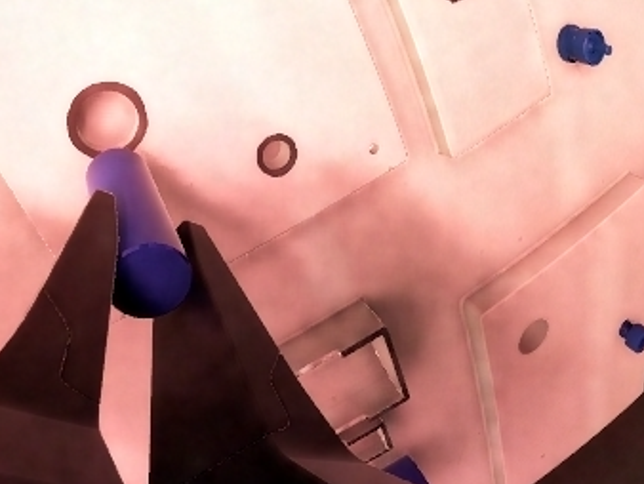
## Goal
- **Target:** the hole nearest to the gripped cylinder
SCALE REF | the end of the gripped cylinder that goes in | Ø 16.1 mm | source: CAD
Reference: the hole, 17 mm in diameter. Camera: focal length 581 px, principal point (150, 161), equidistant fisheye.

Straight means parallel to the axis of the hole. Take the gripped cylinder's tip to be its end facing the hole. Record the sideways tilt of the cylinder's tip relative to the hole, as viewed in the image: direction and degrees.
Left, 2°

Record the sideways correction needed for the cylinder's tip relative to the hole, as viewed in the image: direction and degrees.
Right, 2°

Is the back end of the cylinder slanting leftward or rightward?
It slants rightward.

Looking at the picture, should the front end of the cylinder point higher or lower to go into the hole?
lower

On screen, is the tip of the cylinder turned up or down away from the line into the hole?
up

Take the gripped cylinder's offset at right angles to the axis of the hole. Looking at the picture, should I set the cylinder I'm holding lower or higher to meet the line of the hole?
higher

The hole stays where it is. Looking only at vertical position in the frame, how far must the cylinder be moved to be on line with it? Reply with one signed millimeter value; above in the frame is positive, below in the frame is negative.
+11.4 mm

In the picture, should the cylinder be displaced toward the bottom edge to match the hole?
No

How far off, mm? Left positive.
-1.6 mm
